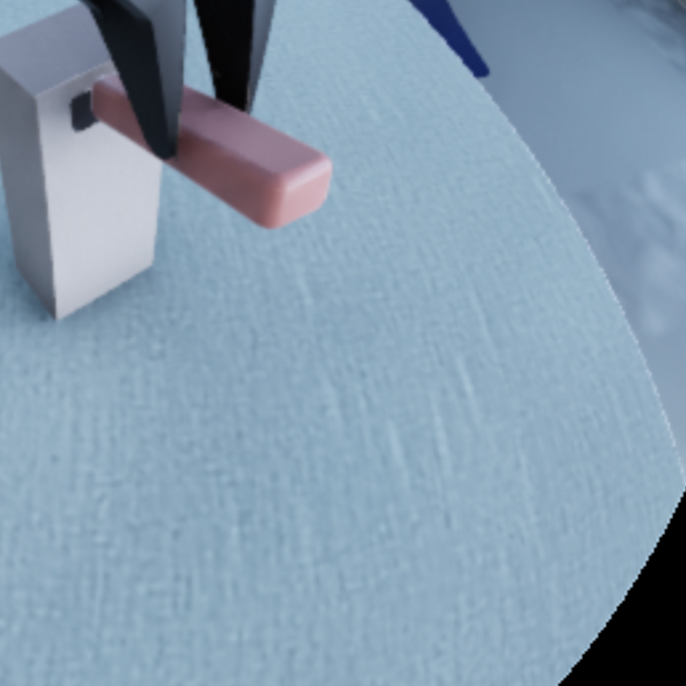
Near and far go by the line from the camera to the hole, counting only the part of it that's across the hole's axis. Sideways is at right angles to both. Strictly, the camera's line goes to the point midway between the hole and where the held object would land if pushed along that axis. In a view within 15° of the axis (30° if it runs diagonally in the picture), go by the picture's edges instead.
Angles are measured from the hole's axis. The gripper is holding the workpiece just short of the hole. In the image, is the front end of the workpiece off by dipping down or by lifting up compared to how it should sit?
down
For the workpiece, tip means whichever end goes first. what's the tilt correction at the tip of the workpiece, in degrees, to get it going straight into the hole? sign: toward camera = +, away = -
+11.9°
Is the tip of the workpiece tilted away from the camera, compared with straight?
Yes
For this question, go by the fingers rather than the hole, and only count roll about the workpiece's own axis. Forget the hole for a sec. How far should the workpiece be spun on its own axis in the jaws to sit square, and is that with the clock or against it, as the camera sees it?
7.0 degrees against the clock
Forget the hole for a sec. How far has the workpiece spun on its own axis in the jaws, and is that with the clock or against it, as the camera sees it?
7.0 degrees with the clock
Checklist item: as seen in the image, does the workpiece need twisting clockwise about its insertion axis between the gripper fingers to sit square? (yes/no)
No
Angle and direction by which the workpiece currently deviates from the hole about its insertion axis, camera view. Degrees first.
11.0° clockwise
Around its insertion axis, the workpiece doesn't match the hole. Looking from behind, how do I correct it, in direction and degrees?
Counter-clockwise by 11.0°
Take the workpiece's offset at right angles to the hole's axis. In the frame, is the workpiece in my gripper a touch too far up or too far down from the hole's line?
up
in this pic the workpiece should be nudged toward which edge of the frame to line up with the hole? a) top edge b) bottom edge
b
